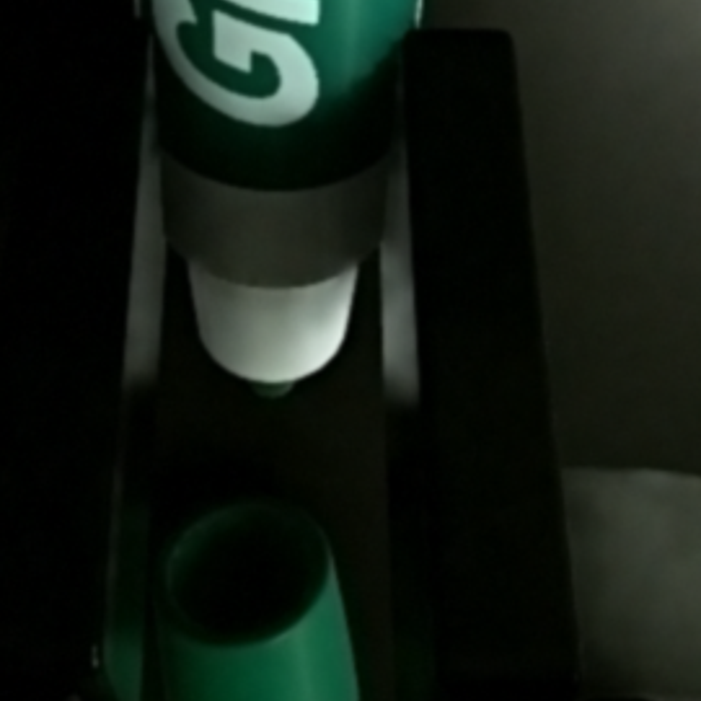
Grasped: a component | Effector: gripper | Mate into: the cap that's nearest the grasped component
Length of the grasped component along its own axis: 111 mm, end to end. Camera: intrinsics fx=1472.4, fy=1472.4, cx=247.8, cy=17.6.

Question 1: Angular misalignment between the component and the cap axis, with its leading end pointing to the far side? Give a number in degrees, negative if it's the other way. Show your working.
Leading end at (270, 382)
30 mm back along its center line: (275, 100)
If it were straight, that would be at (204, 75)
The difference has a component of 35.0 px to the near side
At about 8.77 px/mm, that's 35.0 / 8.77 = 4.0 mm
Its back end leans asin(4.0 / 30) = 8° that way, so its leading end points to the far side
Answer: 8

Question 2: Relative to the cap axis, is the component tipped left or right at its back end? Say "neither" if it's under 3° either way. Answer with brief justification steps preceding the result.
Leading end at (270, 382)
30 mm back along its center line: (275, 100)
If it were straight, that would be at (204, 75)
The difference has a component of 61.0 px right
At about 15.01 px/mm, that's 61.0 / 15.01 = 4.1 mm
Its back end leans asin(4.1 / 30) = 8° that way, so its leading end points left
Answer: Right

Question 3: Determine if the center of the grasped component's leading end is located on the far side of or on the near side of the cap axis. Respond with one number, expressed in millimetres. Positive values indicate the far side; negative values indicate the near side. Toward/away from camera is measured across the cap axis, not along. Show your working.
Leading end at (270, 382), cap at (240, 566)
Gap along the axis ≈ 25.1 mm
Pushed straight in, it lands at (313, 579)
Its miss has a component of 30.5 px to the near side
Scale that way ≈ 9.65 px/mm
Offset = 30.5 / 9.65 = 3.2 mm
Answer: -3.2

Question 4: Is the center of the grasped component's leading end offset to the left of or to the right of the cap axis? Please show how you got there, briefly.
Leading end at (270, 382), cap at (240, 566)
Gap along the axis ≈ 25.1 mm
Pushed straight in, it lands at (313, 579)
Its miss has a component of 68.5 px right
Scale that way ≈ 11.32 px/mm
Offset = 68.5 / 11.32 = 6.1 mm
Answer: Right

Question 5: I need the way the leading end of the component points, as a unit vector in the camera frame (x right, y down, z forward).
[0.00, 0.77, 0.64]

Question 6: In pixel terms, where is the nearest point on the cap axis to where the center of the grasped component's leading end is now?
(189, 372)
